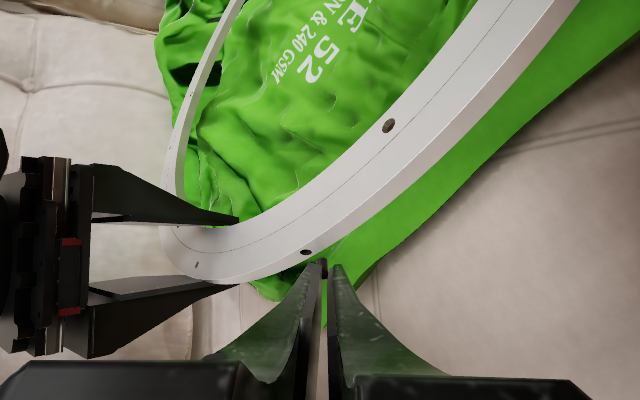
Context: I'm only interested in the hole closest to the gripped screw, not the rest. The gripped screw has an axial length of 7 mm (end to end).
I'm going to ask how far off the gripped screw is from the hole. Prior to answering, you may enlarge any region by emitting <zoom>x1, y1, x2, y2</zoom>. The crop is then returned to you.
<zoom>270, 220, 370, 320</zoom>
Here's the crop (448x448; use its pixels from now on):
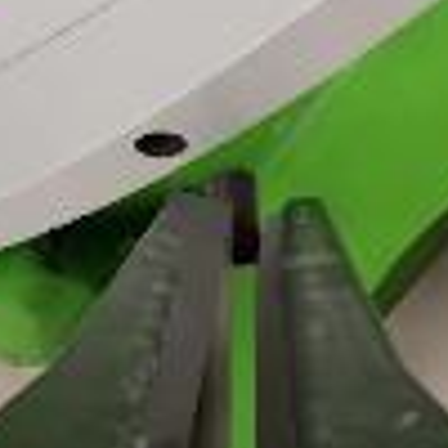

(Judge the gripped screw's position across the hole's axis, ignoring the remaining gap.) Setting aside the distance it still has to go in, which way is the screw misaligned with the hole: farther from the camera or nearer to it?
Farther

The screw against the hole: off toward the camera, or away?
away

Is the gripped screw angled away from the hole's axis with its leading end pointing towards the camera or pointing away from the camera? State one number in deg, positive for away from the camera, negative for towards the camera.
6

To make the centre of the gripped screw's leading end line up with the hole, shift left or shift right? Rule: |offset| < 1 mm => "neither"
left

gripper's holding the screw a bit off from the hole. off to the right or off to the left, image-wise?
to the right

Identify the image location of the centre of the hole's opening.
(160, 144)

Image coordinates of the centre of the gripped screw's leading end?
(233, 182)

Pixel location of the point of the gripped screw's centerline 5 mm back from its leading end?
(234, 233)

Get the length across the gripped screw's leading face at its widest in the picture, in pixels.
49 px

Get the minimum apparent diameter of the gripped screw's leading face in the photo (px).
27 px

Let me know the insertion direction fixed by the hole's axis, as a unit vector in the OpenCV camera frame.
[-0.01, -0.81, 0.59]

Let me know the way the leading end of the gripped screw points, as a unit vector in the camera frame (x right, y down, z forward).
[-0.02, -0.75, 0.67]

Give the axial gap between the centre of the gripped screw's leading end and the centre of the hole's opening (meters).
0.002 m

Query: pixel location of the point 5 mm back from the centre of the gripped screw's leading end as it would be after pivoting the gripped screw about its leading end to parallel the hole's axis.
(233, 236)

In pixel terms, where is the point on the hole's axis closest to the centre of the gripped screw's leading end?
(160, 164)

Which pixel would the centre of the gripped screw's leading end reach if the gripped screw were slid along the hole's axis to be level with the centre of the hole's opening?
(232, 163)

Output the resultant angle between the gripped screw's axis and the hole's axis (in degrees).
6°
